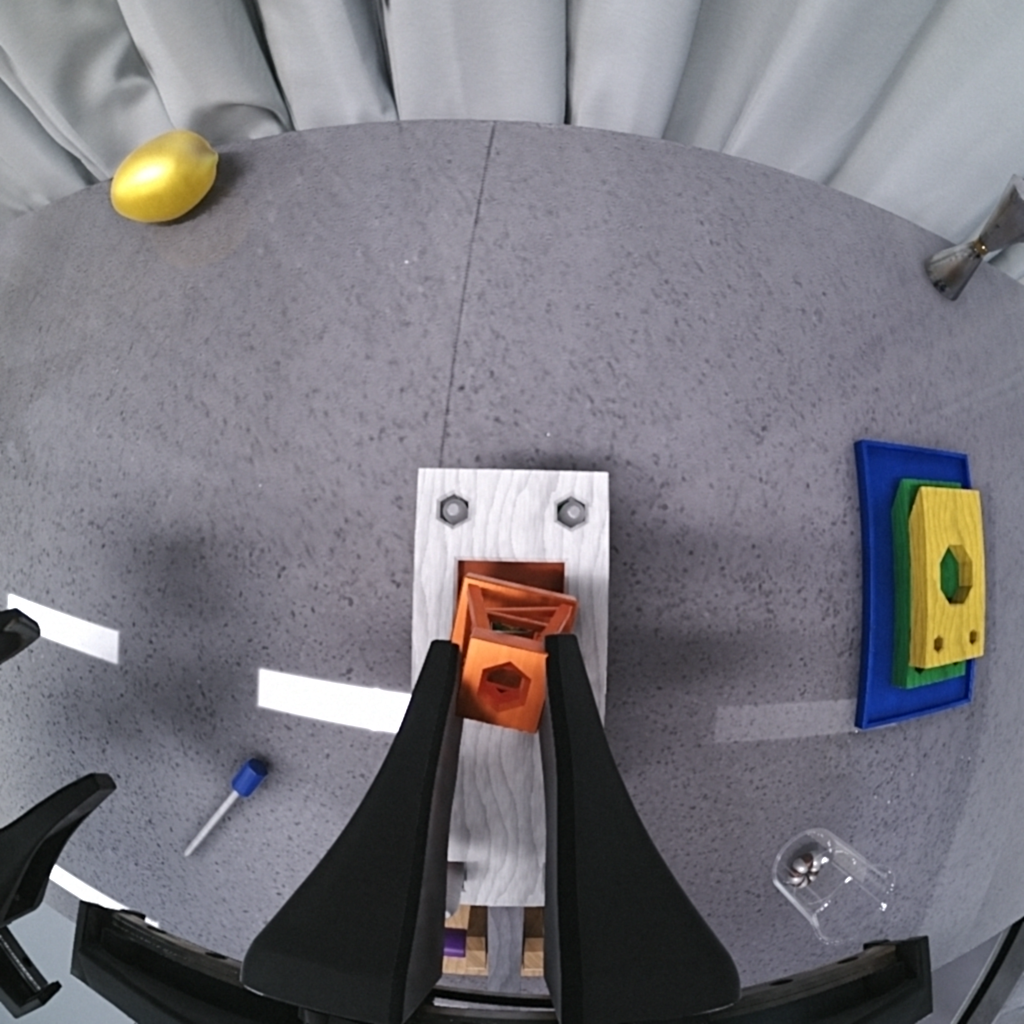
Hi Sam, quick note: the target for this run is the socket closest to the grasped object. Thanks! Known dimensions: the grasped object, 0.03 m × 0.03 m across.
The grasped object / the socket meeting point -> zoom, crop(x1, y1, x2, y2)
crop(370, 540, 610, 780)
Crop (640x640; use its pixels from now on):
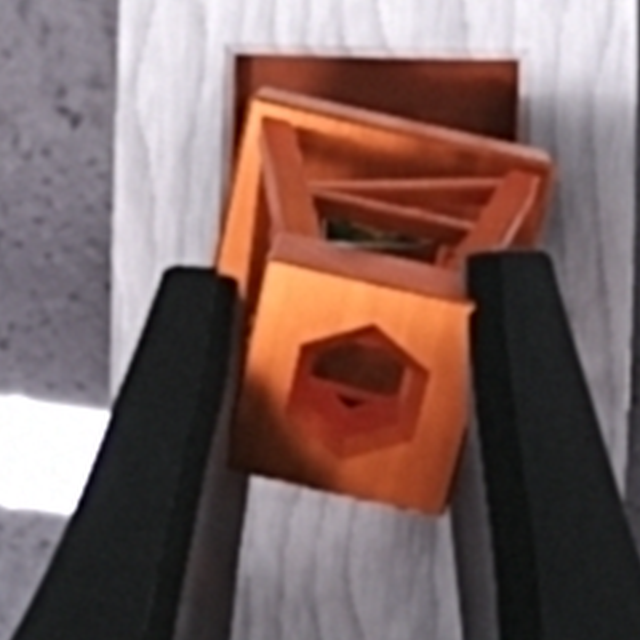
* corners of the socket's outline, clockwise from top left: (228,47), (527,53), (520,349), (221,343)
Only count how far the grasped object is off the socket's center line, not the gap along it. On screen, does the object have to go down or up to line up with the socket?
Up
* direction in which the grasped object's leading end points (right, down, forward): [0.02, 0.01, 1.00]
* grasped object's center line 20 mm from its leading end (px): (365,313)
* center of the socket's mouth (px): (374,200)
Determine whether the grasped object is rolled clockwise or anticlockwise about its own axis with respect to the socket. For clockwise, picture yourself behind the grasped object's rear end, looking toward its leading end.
clockwise
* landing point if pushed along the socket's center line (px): (371,253)
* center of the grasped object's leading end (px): (370,259)
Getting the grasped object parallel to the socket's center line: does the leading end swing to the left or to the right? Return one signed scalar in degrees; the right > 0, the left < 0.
-1
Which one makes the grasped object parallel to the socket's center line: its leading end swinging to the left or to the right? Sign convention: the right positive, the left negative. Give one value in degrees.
-1
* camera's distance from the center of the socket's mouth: 14.3 cm
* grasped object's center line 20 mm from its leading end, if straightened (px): (370,283)
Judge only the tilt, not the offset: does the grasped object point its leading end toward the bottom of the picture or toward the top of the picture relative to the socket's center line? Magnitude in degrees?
up, 8°
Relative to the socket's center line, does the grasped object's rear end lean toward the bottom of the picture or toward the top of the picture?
down
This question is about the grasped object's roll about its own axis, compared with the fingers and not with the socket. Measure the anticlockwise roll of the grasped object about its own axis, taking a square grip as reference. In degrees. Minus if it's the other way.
-12
